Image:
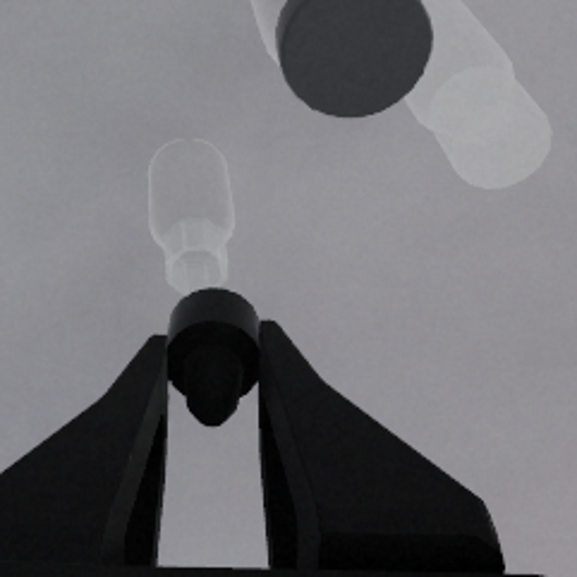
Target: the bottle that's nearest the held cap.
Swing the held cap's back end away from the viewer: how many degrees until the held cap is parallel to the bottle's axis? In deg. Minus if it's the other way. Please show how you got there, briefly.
If it were straight, the held cap would be seen about 39° from end-on
It's seen about 30° from end-on
Its back end leans 39 - 30 = 9° toward the viewer, so its leading end points away from the viewer
Answer: 9
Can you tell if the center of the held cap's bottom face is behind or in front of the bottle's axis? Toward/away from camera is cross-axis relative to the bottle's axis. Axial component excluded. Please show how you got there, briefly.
Leading end at [214, 328], bottle at [197, 271]
Gap along the axis ≈ 16.3 mm
Pushed straight on, it lands at [208, 280]
Its miss has a component of 10.1 px away from the viewer
Scale that way ≈ 3.8 px/mm
Offset = 10.1 / 3.8 = 2.7 mm
Answer: behind
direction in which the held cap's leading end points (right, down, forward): [0.04, -0.39, 0.92]
